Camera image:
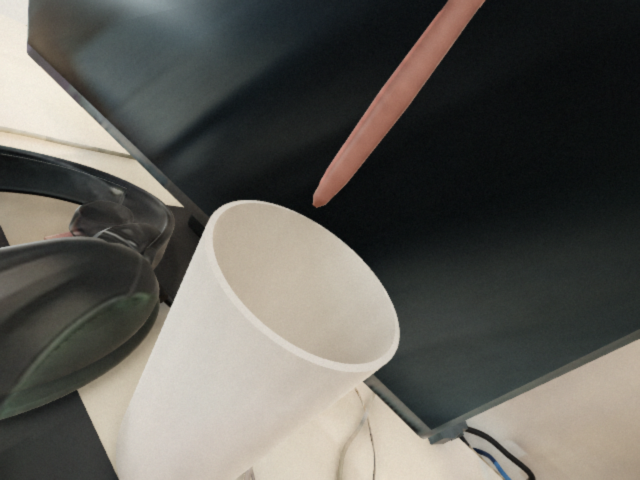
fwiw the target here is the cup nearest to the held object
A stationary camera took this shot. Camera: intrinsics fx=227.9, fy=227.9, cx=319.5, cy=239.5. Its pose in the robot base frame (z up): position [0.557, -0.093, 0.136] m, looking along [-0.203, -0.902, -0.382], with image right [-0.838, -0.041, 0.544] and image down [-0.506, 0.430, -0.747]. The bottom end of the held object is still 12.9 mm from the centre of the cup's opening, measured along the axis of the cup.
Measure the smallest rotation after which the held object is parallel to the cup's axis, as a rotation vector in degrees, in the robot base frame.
[-9, 4, 0]
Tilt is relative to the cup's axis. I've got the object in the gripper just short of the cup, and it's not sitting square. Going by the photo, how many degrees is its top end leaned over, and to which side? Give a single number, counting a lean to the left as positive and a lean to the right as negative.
-2°
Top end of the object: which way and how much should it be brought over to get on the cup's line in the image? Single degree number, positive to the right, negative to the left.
-2°
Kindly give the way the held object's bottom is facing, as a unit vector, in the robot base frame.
[0.06, 0.15, -0.99]
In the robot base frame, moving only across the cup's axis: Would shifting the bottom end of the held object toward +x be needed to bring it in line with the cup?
No
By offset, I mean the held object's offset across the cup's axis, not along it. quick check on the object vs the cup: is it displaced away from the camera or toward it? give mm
away from the camera, 14.9 mm
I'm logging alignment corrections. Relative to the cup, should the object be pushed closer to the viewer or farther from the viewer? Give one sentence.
It should be pushed closer to the viewer.
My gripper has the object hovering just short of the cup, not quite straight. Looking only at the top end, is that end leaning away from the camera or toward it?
Away from the camera.
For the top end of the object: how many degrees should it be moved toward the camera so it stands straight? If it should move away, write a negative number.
+9°
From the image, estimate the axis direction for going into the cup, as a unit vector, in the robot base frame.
[0.00, 0.00, -1.00]
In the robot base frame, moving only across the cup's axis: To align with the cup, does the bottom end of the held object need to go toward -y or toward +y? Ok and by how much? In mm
+y, 16.8 mm
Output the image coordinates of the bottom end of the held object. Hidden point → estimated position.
x=314, y=205
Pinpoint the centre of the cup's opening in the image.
x=314, y=263
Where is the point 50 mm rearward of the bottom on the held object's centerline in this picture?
x=401, y=87
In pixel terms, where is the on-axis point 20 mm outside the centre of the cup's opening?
x=347, y=219
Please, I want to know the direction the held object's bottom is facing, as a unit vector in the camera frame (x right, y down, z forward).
[-0.60, 0.77, 0.23]
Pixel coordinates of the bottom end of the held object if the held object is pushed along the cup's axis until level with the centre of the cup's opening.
x=298, y=231
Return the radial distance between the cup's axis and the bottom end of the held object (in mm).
19.2 mm
